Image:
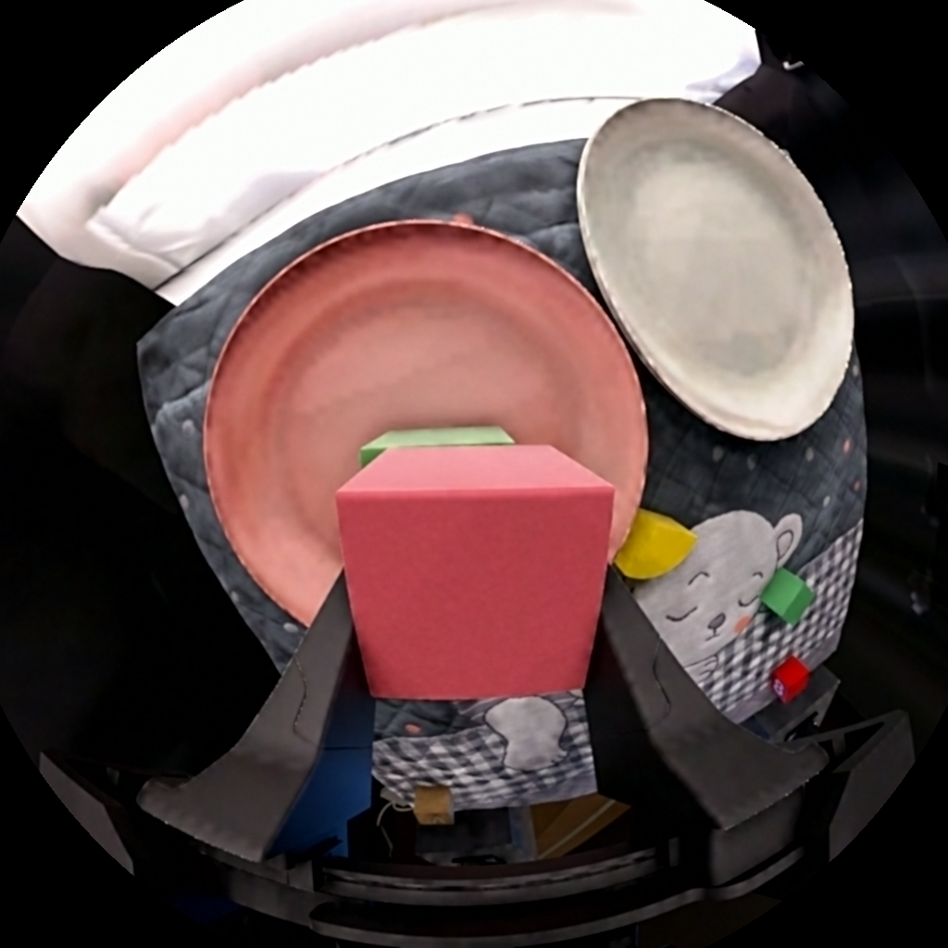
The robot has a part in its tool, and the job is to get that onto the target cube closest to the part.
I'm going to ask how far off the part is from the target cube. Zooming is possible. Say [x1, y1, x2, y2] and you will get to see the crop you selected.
[240, 310, 670, 740]
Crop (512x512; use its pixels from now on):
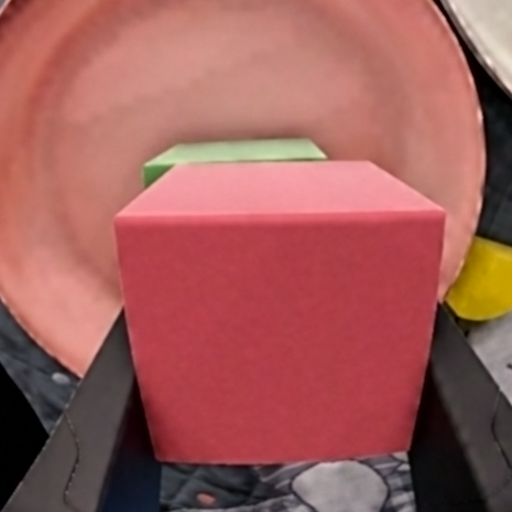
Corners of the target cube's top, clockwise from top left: [139, 165], [329, 156], [329, 326], [161, 331]
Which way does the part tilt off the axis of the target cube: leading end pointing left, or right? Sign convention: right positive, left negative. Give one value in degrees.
0
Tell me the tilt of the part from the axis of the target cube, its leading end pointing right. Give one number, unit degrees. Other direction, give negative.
0
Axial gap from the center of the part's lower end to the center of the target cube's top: 3.2 mm
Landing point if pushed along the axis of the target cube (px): [274, 250]
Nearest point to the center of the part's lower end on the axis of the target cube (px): [237, 255]
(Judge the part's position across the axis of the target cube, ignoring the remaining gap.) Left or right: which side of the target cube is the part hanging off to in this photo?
right
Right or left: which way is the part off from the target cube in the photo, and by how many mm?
Right, 9.7 mm
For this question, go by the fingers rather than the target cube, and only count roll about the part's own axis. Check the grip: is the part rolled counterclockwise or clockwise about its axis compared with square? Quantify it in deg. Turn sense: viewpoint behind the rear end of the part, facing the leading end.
1 deg clockwise
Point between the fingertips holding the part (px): [268, 278]
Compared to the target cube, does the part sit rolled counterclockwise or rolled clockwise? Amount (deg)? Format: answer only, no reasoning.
1 deg clockwise
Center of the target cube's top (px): [238, 251]
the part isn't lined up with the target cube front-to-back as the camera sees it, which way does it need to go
back, away from the camera
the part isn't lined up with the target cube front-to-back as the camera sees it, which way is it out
forward, toward the camera
